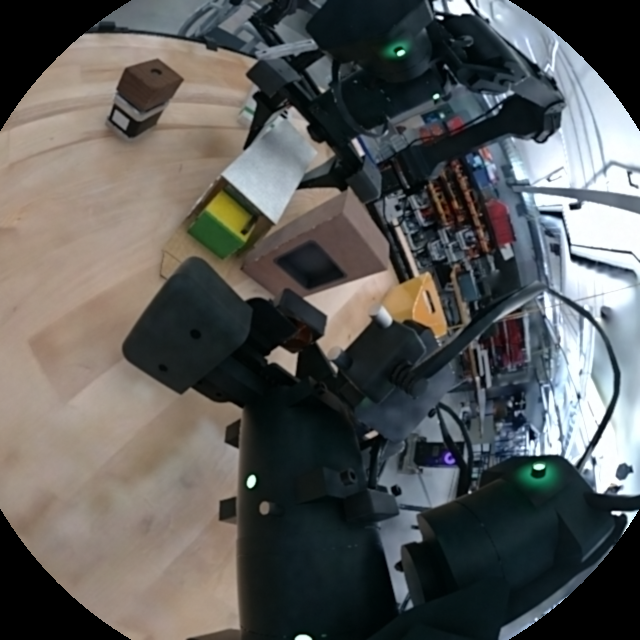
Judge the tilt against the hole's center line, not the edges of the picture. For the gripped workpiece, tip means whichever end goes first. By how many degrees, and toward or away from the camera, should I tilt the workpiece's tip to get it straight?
12 degrees, toward the camera.
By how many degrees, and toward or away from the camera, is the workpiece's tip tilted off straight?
12 degrees, away from the camera.
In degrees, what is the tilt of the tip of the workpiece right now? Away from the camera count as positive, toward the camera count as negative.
+12°
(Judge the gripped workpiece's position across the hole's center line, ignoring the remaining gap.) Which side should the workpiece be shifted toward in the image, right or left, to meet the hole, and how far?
Right, 2 mm
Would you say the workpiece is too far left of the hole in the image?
Yes
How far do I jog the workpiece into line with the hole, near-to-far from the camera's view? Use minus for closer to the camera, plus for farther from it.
-15 mm
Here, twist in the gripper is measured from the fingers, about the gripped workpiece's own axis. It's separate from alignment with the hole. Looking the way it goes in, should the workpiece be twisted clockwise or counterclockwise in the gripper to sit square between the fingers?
It should be twisted clockwise in the gripper.
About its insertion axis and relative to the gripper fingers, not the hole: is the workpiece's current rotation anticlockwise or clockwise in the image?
anticlockwise
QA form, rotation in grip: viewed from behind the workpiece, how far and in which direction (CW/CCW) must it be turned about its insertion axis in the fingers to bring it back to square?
10° CW
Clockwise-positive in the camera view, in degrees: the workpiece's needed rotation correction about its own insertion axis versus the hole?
13°
